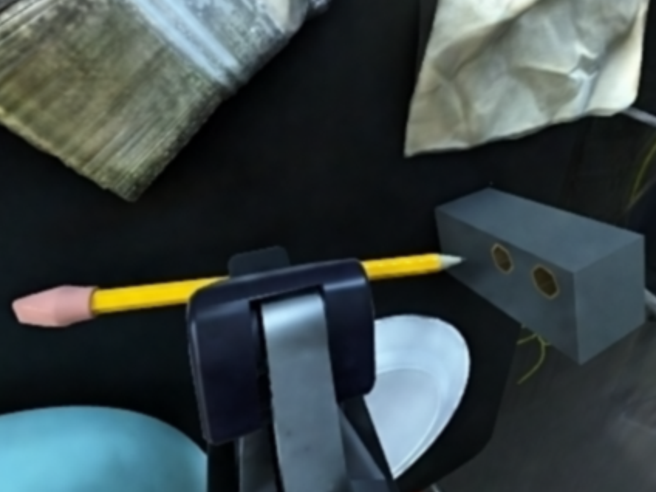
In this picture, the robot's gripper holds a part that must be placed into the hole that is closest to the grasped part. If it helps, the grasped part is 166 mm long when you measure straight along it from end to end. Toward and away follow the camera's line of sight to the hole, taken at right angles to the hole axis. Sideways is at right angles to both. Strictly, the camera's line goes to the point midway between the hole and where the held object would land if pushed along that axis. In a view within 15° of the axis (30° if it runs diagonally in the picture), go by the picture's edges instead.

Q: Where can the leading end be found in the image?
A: [465, 259]
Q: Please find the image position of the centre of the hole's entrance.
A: [501, 258]
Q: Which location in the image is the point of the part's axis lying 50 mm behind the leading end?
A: [355, 272]
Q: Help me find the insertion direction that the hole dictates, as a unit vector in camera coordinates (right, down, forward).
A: [0.88, -0.28, 0.39]
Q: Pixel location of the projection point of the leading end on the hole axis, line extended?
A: [471, 273]
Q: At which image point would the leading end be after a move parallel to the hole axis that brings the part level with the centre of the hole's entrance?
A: [496, 245]
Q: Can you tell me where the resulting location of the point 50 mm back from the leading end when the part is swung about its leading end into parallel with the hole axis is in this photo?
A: [364, 304]
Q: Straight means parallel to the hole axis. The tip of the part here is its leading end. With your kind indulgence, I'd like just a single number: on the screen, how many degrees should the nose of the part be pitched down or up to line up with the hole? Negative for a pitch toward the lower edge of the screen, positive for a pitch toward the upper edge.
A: +16°
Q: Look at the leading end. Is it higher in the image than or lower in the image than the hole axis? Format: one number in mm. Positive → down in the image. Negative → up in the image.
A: -7
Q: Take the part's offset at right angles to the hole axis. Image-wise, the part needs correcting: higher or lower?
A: Lower
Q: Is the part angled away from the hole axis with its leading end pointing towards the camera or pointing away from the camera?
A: towards
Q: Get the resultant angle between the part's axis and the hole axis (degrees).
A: 16°
